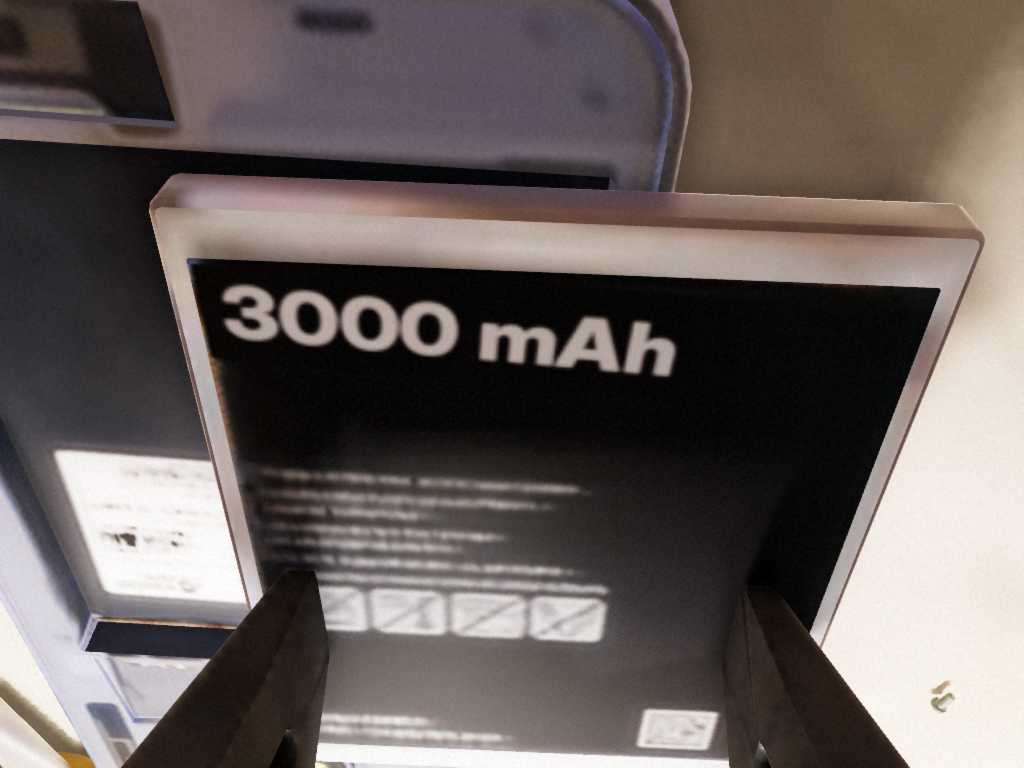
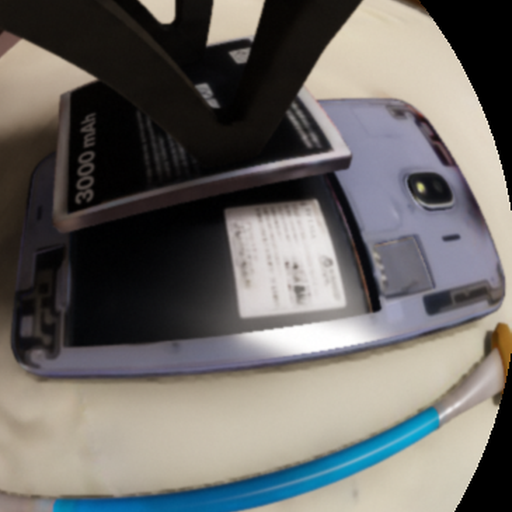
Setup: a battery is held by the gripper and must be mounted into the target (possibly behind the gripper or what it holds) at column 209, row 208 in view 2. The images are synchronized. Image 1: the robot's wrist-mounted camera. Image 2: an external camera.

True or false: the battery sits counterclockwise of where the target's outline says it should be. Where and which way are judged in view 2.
True.

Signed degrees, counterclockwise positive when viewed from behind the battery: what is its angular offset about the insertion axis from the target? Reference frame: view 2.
+2

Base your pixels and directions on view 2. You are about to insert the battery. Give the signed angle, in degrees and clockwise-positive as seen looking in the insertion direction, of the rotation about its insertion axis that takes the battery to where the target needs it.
+2°

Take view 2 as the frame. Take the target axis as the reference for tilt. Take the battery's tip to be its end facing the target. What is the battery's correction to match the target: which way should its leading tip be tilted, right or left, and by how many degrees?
Left, 4 degrees

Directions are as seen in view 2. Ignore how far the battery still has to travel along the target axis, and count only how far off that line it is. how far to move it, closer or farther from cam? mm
closer, 29.3 mm

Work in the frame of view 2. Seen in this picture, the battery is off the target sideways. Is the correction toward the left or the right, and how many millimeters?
Toward the right, 3.4 mm
